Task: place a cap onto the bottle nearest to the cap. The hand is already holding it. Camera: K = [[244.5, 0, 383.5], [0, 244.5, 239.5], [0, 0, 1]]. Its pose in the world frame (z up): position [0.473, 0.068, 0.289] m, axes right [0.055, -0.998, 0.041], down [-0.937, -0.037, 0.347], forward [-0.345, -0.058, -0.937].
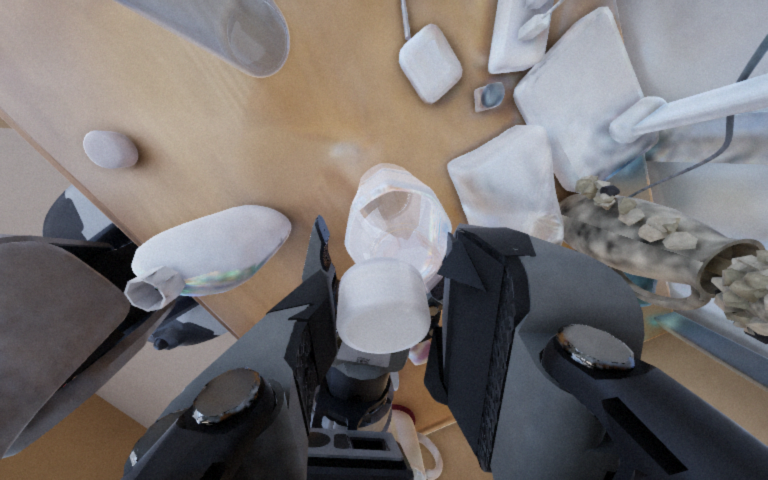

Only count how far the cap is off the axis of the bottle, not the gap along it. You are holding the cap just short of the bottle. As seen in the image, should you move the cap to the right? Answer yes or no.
Yes
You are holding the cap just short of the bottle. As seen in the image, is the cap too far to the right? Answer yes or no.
No
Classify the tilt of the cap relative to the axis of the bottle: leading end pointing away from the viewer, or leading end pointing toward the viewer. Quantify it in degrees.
17° toward
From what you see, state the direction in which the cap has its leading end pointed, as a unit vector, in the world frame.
[0.29, 0.03, -0.96]
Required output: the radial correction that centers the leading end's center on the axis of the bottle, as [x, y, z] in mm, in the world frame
[1.5, -13.3, 0.0]
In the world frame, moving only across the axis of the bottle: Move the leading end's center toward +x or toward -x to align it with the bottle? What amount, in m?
0.0015 m +x
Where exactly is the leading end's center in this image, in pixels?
[381, 287]
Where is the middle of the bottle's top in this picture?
[414, 271]
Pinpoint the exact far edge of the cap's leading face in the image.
[388, 312]
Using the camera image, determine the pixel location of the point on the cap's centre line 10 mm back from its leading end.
[383, 311]
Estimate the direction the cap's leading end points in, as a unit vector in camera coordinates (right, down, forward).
[-0.05, -0.61, 0.79]
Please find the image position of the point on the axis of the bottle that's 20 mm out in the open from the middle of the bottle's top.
[424, 300]
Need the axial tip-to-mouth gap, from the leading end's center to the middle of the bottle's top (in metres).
0.0107
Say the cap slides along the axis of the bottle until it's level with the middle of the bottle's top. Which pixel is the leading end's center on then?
[380, 273]
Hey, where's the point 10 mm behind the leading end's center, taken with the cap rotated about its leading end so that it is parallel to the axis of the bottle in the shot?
[382, 304]
